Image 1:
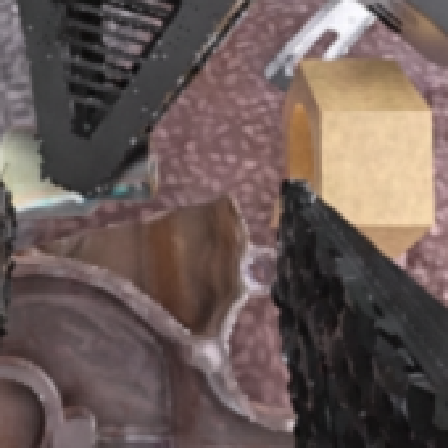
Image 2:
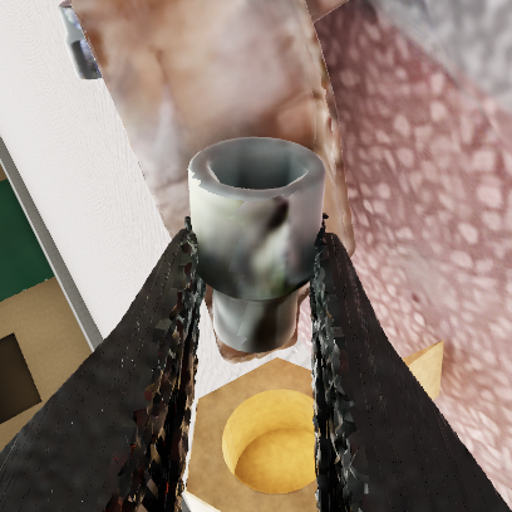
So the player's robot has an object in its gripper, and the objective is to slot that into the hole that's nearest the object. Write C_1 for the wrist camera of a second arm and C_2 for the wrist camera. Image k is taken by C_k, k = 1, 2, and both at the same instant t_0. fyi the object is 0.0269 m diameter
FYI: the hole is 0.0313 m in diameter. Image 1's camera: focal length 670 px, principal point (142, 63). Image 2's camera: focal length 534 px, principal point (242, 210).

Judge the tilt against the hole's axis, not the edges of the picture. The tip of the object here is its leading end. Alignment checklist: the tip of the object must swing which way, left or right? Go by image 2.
right

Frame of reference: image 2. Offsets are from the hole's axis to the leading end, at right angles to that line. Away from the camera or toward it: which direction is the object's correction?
Toward the camera.
